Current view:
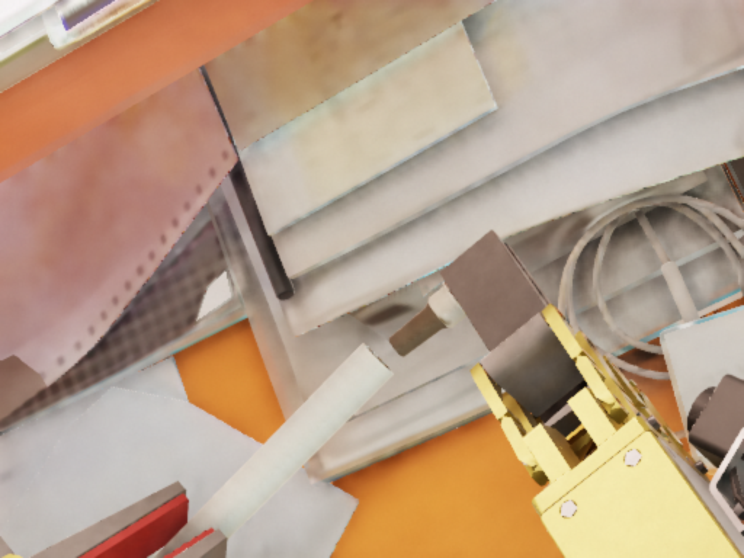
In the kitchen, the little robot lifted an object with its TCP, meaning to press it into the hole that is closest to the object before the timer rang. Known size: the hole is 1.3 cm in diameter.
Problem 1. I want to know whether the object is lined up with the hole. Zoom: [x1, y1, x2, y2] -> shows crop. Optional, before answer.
[310, 270, 460, 420]
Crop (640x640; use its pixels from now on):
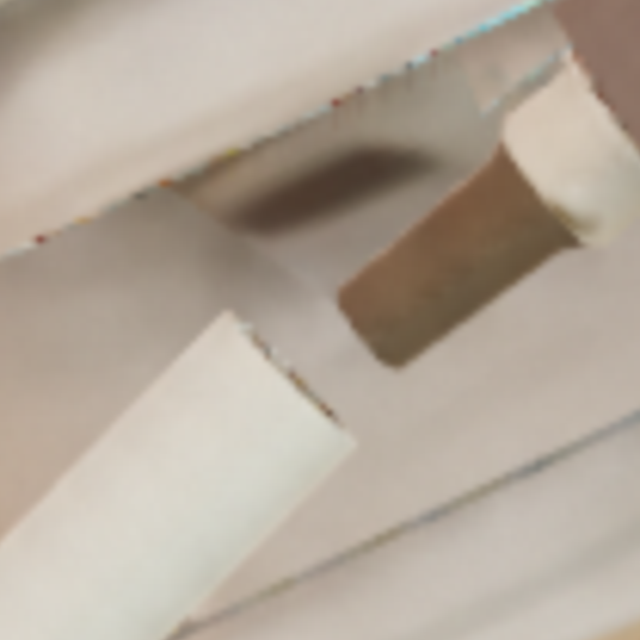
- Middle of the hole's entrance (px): [291, 377]
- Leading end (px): [363, 334]
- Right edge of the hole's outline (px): [350, 435]
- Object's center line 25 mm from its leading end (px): [606, 140]
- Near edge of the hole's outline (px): [288, 380]
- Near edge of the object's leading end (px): [358, 338]
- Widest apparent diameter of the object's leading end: 103 px
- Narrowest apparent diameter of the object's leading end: 14 px
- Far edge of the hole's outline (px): [295, 373]
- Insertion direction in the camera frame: [-0.70, 0.71, 0.03]
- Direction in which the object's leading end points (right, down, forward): [-0.78, 0.62, 0.12]
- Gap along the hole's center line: 6 mm
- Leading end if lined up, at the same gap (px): [347, 319]
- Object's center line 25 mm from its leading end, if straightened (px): [582, 110]
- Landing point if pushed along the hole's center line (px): [307, 391]
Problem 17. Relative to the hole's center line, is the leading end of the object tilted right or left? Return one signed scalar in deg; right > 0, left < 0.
-7
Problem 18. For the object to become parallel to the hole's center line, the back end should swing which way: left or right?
Left
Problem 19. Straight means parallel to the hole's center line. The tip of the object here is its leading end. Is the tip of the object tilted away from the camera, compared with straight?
Yes
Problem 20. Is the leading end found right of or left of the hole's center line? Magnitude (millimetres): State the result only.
Right, 2 mm
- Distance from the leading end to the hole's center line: 2 mm
